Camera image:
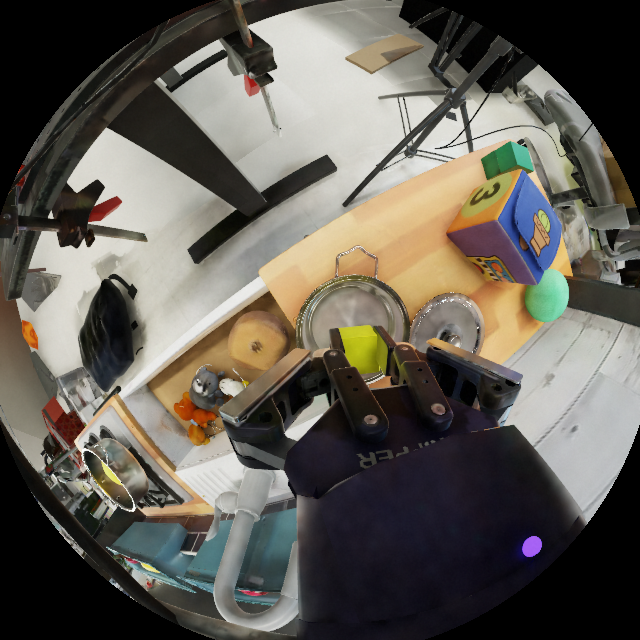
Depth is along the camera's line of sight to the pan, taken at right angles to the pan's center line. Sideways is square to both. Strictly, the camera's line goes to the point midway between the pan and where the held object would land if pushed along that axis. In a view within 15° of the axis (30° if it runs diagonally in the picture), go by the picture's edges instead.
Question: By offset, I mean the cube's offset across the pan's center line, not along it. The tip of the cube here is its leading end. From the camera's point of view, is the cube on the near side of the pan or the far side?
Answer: The far side.

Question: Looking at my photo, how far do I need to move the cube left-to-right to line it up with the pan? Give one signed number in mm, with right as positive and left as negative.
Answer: +4 mm

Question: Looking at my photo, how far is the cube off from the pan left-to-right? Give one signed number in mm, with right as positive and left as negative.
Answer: -4 mm

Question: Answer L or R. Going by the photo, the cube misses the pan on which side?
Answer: L

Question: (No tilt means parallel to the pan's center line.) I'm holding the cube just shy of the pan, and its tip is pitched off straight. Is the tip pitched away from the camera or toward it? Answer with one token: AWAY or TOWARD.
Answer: TOWARD

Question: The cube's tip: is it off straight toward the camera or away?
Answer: Toward, by 4°.

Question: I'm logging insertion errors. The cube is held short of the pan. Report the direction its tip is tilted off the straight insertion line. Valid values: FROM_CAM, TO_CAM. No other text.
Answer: TO_CAM
